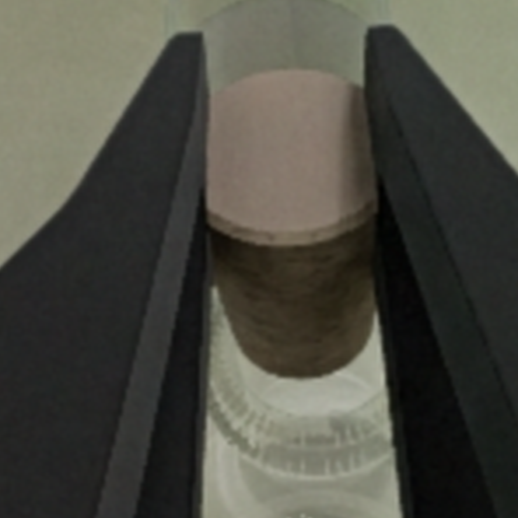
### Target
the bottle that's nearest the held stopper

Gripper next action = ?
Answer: Swing the held stopper's top 10° nearer to the camera, pivoting on its bottom. Shift the held stopper 1.6 mm to the right. Then guide it straight in.
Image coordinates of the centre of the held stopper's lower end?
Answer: [303, 323]
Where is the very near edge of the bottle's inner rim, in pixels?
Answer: [319, 418]
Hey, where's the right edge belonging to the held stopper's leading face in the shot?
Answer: [374, 319]
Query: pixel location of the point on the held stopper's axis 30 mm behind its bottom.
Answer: [290, 168]
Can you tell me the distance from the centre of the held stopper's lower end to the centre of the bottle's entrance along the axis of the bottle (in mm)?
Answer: 4.6 mm
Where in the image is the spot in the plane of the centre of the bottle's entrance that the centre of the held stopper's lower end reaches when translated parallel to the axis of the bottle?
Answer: [303, 336]
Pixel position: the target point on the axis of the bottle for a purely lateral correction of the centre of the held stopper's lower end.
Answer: [316, 321]
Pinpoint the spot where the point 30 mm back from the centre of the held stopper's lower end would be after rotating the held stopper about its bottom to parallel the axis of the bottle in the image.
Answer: [298, 212]
